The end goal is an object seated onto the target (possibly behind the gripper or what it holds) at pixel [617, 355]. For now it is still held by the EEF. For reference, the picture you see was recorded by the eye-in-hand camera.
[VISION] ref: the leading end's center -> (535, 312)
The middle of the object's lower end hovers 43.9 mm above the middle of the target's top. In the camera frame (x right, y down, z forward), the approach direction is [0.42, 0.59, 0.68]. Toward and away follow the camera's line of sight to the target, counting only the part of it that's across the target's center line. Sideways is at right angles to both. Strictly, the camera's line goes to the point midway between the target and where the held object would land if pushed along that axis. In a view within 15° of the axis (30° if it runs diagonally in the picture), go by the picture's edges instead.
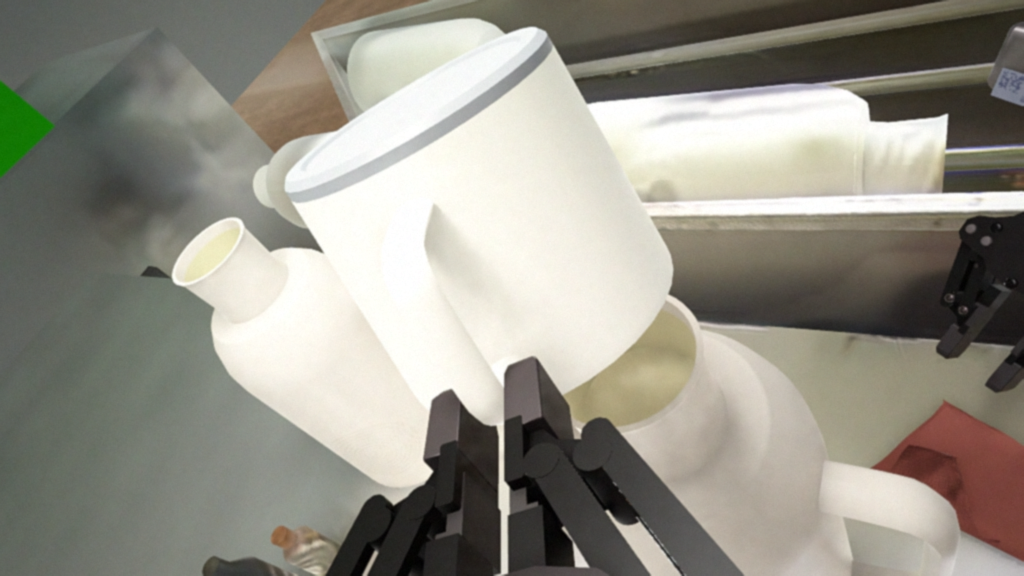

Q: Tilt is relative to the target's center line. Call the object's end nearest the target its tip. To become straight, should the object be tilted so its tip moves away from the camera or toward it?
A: It should be tilted so its tip moves away from the camera.

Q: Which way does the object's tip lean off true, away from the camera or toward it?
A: Toward

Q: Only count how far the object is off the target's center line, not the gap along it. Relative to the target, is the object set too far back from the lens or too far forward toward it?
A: Too far forward toward the lens, 1.0 mm.

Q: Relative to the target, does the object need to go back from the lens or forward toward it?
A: Back from the lens, 1.0 mm.
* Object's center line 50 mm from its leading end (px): (456, 180)
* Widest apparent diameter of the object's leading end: 289 px
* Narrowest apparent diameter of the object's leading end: 141 px
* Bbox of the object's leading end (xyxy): [414, 228, 673, 420]
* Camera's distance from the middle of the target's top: 23.5 cm
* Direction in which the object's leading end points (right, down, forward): [0.47, 0.77, 0.43]
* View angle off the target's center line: 36 degrees
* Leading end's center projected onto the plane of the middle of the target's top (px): (583, 380)
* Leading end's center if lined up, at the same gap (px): (575, 284)
